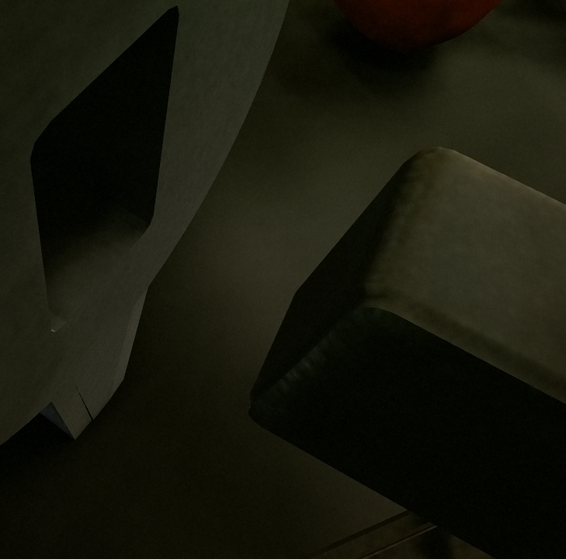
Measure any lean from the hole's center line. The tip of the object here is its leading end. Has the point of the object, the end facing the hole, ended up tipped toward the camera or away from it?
Toward the camera
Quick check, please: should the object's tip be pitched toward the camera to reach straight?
No
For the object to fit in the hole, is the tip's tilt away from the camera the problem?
No
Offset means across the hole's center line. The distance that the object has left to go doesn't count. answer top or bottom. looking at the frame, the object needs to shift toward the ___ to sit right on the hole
bottom
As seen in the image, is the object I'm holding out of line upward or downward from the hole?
upward
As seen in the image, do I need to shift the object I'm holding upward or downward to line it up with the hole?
downward
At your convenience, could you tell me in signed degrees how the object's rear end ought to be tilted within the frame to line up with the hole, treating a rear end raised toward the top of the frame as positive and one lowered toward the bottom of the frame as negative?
-5°
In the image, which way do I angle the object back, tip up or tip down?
Tip up
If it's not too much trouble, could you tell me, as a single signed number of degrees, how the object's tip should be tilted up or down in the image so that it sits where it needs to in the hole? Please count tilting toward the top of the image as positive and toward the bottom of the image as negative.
+5°
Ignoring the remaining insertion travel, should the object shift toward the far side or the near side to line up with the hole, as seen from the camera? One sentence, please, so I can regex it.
It should shift toward the near side.
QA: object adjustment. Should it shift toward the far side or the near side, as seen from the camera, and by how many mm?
Near side, 10 mm
